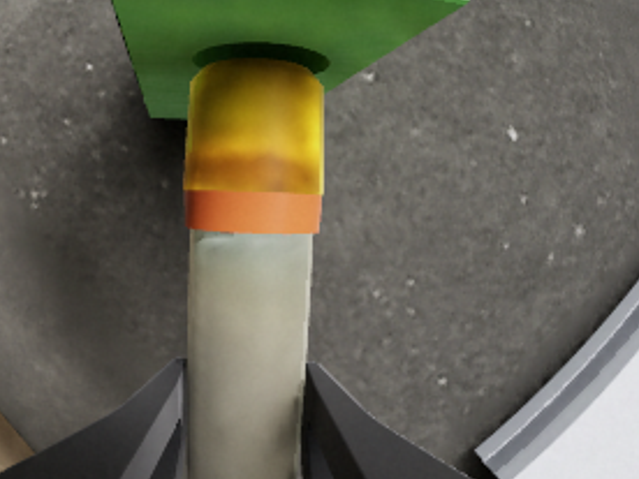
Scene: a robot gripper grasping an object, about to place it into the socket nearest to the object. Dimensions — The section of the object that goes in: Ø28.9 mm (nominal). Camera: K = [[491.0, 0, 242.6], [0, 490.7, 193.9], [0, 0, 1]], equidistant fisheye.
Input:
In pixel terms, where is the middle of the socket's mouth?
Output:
(261, 63)
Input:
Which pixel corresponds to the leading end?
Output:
(257, 73)
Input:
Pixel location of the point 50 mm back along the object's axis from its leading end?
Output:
(248, 308)
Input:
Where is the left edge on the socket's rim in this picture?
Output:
(192, 61)
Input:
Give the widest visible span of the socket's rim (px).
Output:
138 px
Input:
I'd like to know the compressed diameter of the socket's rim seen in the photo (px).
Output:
37 px
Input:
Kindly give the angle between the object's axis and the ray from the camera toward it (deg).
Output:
75 degrees
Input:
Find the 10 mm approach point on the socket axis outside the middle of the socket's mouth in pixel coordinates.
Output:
(259, 107)
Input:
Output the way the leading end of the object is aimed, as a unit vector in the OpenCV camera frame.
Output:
[0.04, -1.00, 0.01]
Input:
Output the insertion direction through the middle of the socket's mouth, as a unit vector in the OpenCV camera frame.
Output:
[0.03, -1.00, 0.00]
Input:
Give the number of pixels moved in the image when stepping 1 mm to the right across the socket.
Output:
4.6
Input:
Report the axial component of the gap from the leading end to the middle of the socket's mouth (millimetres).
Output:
2.9 mm
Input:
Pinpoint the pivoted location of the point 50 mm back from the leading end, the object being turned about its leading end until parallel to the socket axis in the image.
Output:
(249, 308)
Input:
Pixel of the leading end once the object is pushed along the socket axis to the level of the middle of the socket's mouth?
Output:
(257, 60)
